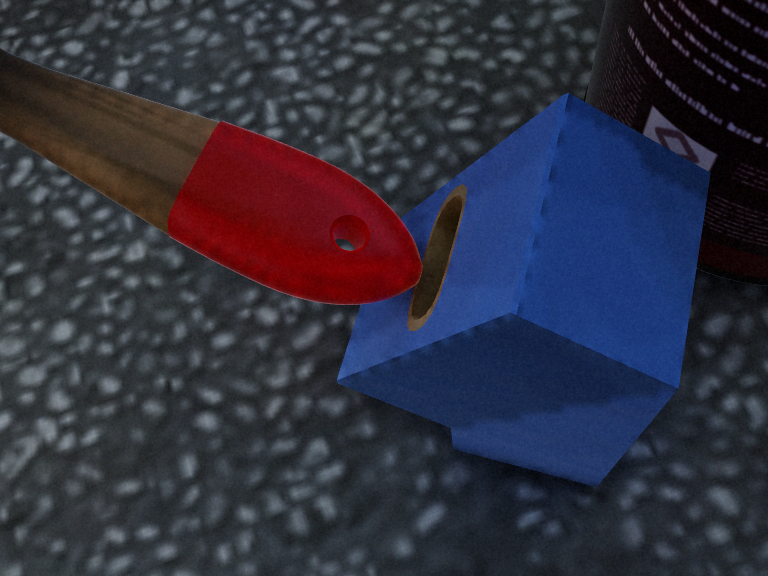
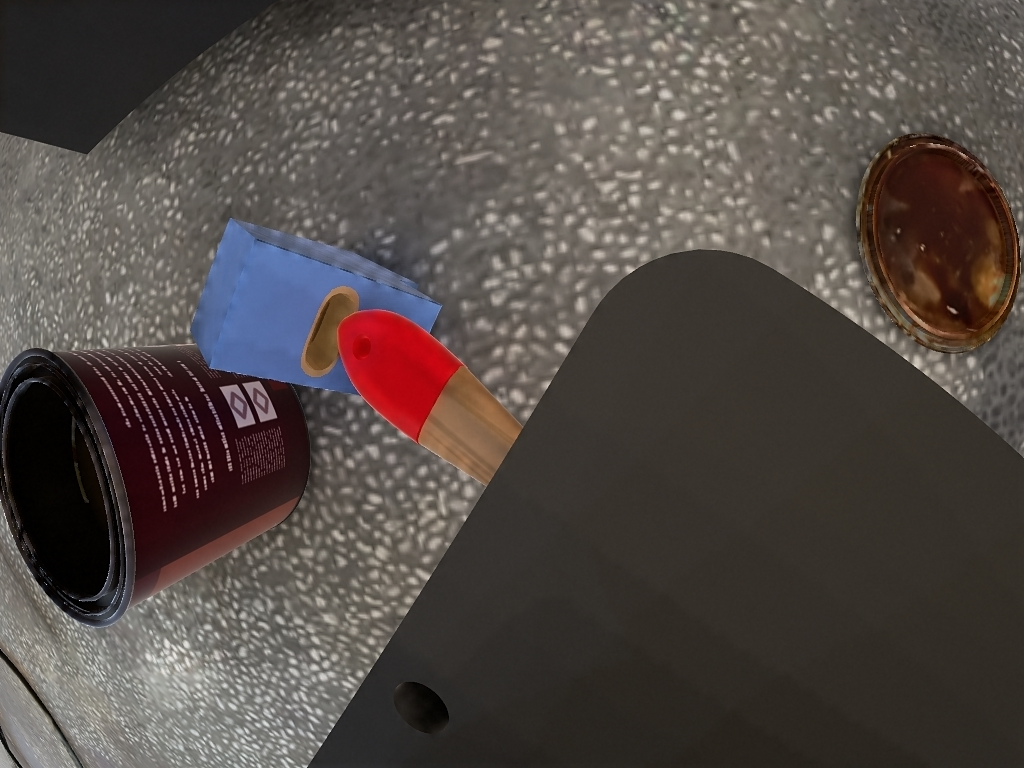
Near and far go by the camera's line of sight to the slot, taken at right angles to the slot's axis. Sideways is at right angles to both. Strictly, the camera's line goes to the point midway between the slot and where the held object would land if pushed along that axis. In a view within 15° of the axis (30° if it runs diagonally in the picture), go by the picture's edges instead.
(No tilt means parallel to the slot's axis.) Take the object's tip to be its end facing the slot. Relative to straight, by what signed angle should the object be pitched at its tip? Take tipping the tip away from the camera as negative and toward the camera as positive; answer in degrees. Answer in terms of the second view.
-12°
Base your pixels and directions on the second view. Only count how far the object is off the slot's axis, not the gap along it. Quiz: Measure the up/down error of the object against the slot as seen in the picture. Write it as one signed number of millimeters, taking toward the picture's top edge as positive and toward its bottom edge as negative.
+5.2 mm
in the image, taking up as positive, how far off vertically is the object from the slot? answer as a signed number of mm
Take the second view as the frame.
+5.2 mm
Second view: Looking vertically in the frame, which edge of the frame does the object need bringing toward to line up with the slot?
The bottom edge
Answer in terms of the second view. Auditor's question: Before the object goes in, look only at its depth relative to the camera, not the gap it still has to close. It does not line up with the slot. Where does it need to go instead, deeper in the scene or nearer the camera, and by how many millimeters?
Nearer the camera, 1.8 mm
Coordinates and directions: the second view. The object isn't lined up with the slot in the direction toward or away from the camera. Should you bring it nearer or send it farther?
Nearer
